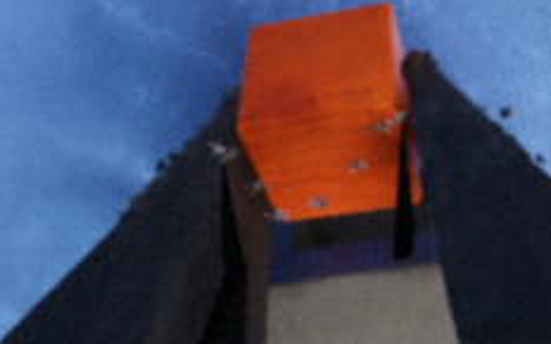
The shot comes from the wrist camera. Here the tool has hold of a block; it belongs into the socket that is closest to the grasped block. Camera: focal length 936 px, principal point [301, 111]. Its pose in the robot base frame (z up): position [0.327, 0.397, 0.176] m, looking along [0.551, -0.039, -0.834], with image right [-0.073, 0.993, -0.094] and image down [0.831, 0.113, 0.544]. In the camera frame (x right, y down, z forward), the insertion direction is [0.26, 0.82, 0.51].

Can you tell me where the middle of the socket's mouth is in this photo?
[362, 196]
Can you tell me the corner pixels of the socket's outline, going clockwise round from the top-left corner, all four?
[302, 166], [429, 146], [432, 231], [289, 251]
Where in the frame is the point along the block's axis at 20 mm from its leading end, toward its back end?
[322, 82]
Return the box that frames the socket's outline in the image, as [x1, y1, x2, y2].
[289, 146, 432, 251]
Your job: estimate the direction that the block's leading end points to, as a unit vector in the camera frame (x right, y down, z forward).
[0.26, 0.69, 0.68]
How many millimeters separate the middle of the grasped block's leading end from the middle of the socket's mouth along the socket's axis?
13.7 mm
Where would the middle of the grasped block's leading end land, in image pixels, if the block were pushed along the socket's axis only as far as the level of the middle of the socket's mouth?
[367, 218]
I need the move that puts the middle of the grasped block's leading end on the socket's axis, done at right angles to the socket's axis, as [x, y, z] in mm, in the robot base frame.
[0.4, -1.1, -6.9]
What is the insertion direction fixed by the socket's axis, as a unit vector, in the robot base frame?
[0.94, 0.33, 0.00]
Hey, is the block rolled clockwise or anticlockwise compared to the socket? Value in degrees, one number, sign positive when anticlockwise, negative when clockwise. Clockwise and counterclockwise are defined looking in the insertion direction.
-1
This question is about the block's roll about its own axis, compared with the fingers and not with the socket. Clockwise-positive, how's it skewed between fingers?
+3°
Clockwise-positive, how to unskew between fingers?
-3°
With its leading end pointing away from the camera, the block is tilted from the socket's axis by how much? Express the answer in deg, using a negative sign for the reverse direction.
12
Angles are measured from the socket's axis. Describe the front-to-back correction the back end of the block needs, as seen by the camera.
Leaning away from the camera
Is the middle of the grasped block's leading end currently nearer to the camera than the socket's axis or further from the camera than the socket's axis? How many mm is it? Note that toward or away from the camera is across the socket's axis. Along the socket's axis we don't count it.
nearer, 7.0 mm
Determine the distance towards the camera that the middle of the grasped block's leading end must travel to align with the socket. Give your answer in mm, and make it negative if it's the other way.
-7.0
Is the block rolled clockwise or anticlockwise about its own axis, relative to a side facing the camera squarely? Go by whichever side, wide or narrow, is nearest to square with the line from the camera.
clockwise
